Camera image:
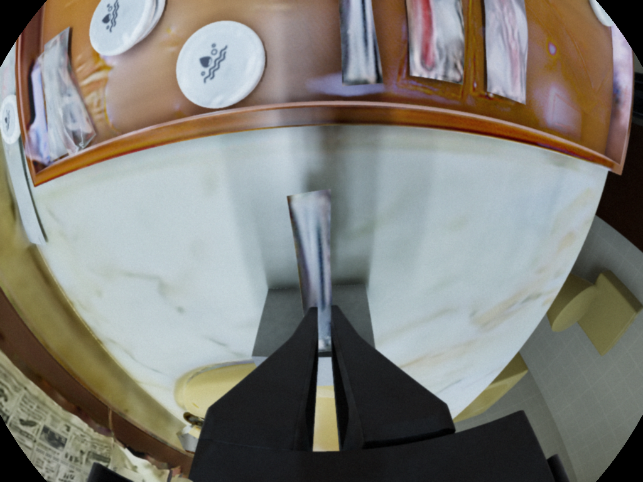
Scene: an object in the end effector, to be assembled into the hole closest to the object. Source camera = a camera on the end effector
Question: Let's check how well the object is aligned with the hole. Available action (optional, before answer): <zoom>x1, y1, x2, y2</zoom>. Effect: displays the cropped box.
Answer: <zoom>230, 230, 400, 400</zoom>
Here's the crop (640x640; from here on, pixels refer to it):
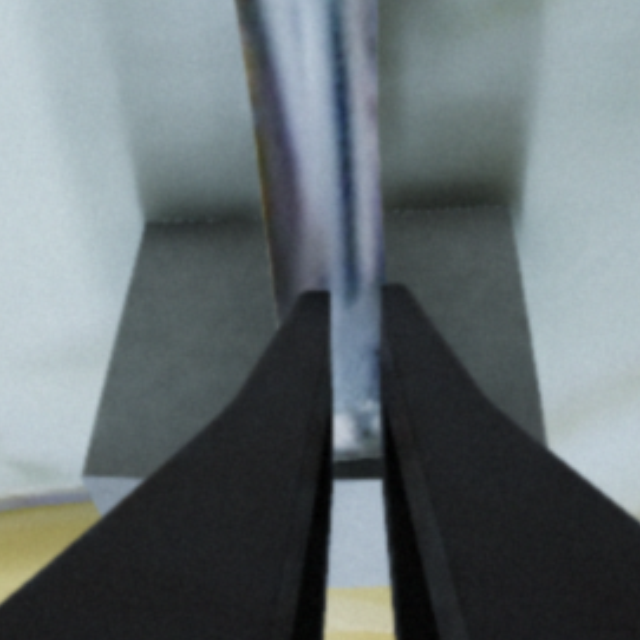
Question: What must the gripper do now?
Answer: Swing the object's back end 2 degrees to the left and 12 degrees toward the viewer, pivoting on its leading end. Move the object 4.6 mm away from the viewer. Then push it straight in.
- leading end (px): (346, 462)
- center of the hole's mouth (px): (347, 446)
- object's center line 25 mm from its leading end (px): (334, 319)
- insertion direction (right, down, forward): [0.08, 0.84, 0.53]
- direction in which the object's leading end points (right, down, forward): [0.06, 0.94, 0.33]
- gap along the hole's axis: 3.0 mm
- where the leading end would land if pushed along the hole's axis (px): (348, 473)
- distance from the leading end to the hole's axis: 4.7 mm
